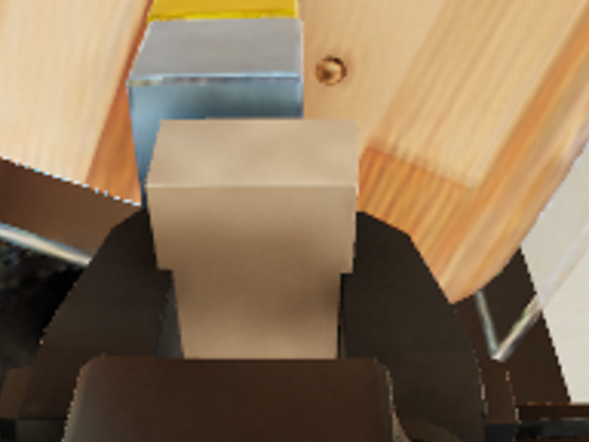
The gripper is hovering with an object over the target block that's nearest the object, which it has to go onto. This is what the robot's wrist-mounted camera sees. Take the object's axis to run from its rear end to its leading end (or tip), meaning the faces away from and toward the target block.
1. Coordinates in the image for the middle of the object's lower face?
(263, 258)
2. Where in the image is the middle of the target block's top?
(223, 233)
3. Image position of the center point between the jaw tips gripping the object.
(262, 264)
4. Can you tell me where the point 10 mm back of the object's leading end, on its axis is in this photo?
(261, 303)
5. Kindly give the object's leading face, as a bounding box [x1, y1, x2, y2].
[160, 117, 358, 366]
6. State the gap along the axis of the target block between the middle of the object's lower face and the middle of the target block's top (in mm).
7.0
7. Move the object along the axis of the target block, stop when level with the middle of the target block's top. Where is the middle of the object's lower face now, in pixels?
(265, 235)
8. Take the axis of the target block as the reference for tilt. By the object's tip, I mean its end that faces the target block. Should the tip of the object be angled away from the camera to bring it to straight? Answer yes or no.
yes
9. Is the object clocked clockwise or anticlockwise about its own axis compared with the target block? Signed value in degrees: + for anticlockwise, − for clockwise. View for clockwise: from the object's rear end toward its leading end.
-1
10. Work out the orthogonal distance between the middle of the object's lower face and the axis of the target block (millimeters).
7.3
